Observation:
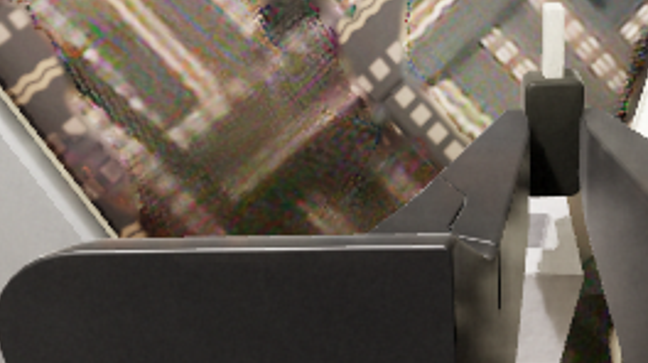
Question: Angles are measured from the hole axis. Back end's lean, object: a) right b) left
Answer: b
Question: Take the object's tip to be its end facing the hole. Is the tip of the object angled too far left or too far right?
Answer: Too far right
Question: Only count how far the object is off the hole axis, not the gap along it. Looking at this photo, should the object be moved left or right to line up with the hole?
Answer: It should be moved left.
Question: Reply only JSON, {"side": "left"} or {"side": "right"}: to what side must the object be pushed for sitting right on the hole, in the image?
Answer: {"side": "left"}
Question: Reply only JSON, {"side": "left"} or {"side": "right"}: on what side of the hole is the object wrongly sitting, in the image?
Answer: {"side": "right"}
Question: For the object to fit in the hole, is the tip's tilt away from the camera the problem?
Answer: No
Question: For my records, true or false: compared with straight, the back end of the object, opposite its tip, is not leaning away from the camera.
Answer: False
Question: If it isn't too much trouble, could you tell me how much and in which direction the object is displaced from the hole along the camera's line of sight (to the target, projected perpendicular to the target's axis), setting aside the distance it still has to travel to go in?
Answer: 9 mm toward the camera
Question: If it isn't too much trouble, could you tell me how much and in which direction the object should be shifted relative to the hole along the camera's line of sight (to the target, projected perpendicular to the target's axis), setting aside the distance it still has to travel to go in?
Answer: 9 mm away from the camera
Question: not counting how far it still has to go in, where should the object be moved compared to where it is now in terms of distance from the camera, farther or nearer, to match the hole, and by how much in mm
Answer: farther, 9 mm
